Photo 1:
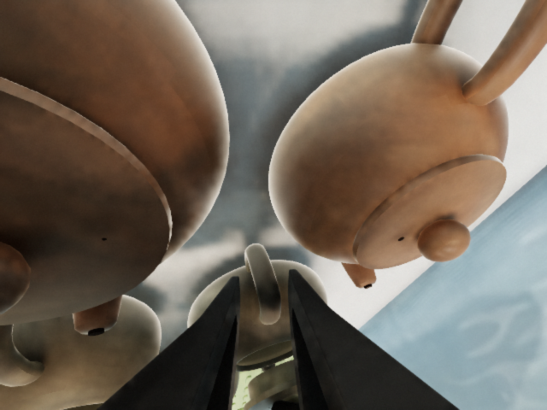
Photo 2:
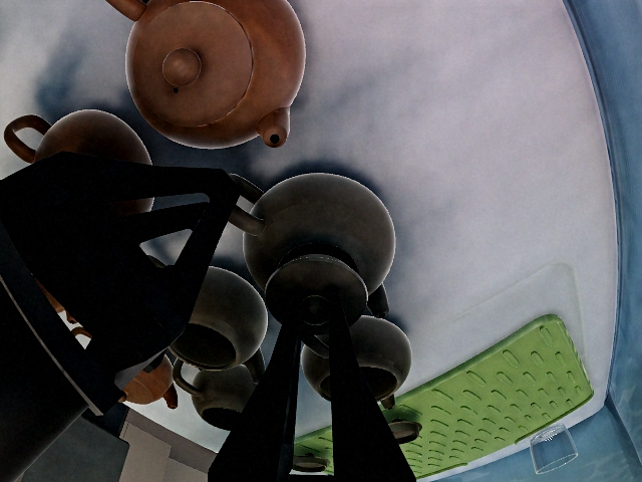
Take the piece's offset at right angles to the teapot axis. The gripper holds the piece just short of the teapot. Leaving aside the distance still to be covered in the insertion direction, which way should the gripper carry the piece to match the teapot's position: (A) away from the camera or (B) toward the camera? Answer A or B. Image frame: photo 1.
A

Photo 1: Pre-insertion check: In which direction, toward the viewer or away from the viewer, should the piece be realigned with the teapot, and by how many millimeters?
Away from the viewer, 1 mm

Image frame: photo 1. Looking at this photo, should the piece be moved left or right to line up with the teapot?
It should be moved left.

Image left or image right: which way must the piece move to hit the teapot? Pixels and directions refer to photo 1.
Image left

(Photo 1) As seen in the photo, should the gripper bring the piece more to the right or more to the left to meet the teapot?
It should bring it more to the left.
